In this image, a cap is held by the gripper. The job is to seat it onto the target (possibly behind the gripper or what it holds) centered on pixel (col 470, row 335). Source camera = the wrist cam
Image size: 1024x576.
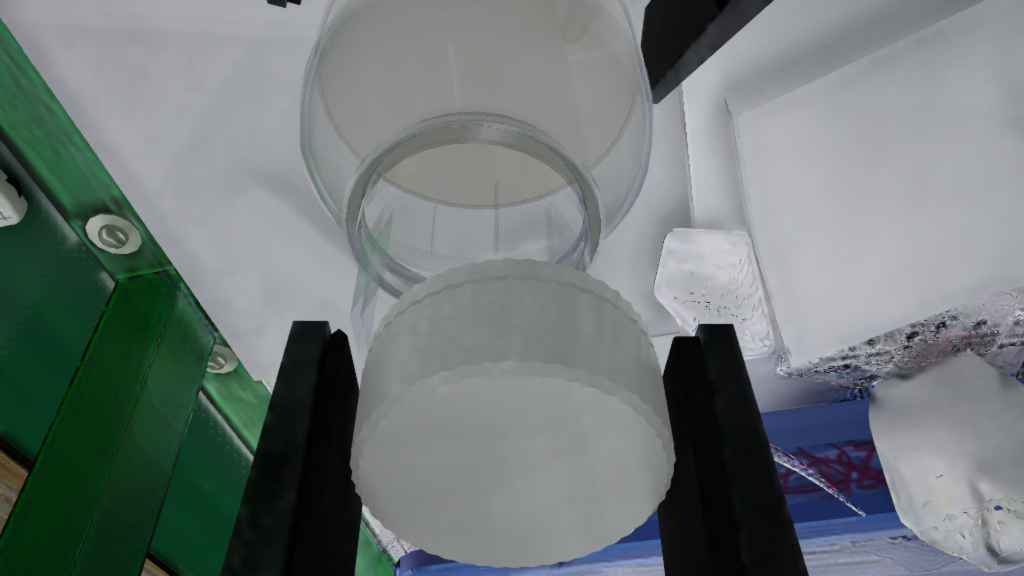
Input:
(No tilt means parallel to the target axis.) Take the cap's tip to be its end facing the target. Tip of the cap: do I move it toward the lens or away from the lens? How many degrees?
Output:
Toward the lens, 5°
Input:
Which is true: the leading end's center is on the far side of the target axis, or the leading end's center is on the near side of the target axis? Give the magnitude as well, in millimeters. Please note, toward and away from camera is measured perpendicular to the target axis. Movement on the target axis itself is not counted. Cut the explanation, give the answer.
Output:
0 mm
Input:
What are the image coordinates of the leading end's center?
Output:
[511, 369]
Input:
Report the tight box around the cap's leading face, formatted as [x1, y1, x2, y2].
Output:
[368, 256, 654, 460]
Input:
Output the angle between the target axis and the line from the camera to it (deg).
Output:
48 degrees
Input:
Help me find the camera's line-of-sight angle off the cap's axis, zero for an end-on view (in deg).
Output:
45 degrees
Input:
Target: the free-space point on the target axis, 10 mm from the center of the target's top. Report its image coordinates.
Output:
[468, 392]
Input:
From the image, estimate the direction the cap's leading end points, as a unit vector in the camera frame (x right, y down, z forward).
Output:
[-0.01, -0.64, 0.77]
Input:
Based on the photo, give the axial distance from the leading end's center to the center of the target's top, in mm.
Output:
6 mm
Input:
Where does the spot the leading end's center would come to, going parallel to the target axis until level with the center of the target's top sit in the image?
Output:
[511, 336]
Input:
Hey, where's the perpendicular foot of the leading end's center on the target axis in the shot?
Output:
[469, 368]
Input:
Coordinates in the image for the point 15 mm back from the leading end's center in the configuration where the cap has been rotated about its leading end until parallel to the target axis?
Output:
[512, 465]
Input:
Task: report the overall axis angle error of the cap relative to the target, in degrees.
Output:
5 degrees
